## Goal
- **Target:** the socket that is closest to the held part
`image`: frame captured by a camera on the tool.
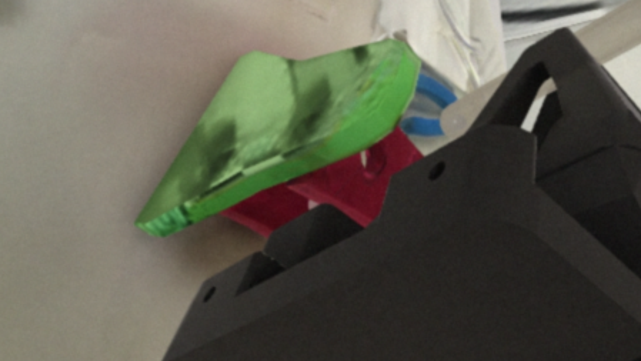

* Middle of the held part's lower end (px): (445, 128)
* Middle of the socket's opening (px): (374, 153)
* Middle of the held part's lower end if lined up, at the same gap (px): (464, 137)
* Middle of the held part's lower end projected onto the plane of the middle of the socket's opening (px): (353, 146)
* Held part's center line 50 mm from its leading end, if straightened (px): (599, 98)
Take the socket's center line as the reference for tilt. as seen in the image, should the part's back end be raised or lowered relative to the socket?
it should be lowered.
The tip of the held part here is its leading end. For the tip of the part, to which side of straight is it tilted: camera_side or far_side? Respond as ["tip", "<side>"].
["tip", "far_side"]
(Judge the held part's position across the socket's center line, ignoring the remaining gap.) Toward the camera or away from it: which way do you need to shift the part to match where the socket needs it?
Away
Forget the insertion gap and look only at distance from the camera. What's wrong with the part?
Too close to the camera.
